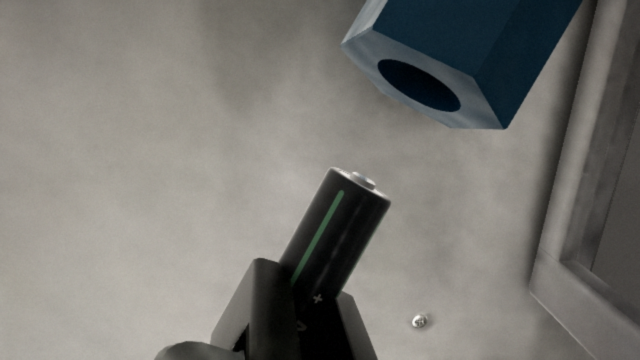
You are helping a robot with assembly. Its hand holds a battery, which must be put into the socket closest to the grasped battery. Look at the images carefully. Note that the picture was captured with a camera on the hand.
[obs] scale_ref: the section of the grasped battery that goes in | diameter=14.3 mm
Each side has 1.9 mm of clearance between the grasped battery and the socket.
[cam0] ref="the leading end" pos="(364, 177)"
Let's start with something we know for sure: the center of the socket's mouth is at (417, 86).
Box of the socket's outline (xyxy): [377, 59, 460, 111]
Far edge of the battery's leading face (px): (366, 175)
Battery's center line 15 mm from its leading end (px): (327, 241)
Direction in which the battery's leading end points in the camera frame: [0.48, -0.87, -0.14]
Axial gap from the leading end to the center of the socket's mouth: 20.3 mm
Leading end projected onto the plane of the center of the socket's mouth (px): (417, 89)
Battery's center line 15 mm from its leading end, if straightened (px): (325, 242)

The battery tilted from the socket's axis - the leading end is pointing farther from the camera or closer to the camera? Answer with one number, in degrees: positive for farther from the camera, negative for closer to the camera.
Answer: -8.9

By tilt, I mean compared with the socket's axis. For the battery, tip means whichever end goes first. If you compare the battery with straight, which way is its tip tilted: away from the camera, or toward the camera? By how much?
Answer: Toward the camera, 8.9 degrees
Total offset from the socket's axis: 1.6 mm
